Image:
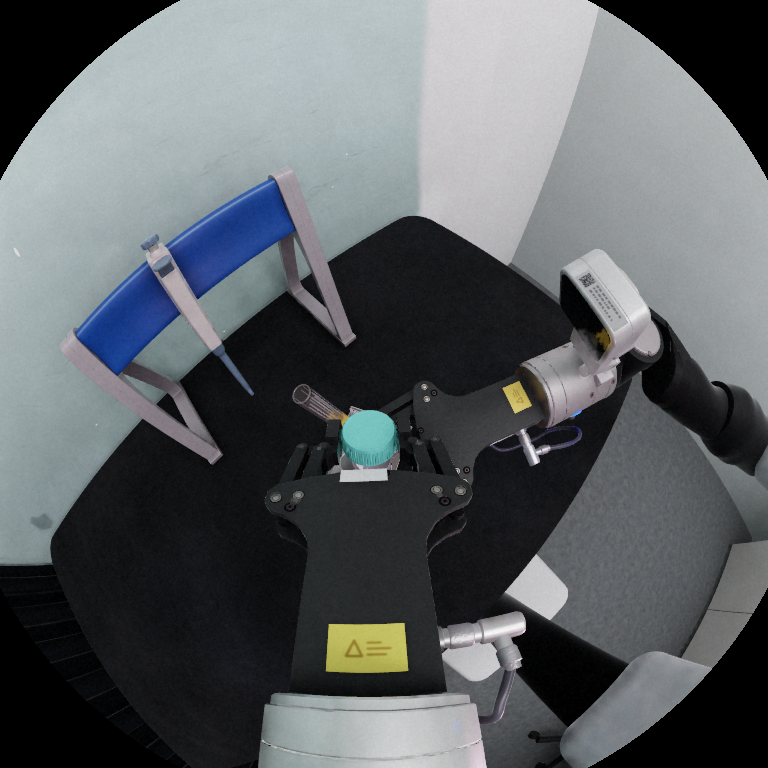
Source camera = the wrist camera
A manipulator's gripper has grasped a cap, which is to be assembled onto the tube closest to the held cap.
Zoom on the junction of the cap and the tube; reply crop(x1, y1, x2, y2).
crop(330, 380, 430, 480)
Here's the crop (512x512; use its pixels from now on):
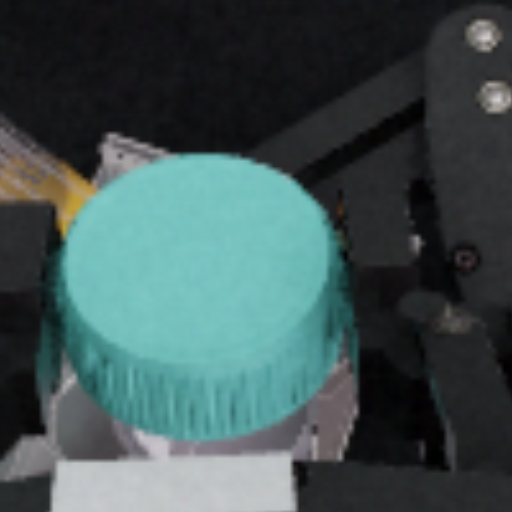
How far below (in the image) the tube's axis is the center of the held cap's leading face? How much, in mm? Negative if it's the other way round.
-5.4
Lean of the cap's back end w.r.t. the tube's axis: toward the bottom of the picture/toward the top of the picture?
Up
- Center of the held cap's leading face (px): [204, 323]
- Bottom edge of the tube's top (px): [212, 497]
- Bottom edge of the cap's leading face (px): [197, 443]
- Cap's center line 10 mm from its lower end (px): [198, 273]
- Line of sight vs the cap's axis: 36°
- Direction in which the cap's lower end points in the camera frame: [0.03, 0.73, 0.68]
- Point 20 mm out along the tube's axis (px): [206, 366]
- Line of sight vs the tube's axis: 10°
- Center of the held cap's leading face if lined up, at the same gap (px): [206, 366]
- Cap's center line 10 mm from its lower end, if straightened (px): [200, 305]
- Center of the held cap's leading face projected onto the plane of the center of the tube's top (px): [211, 353]
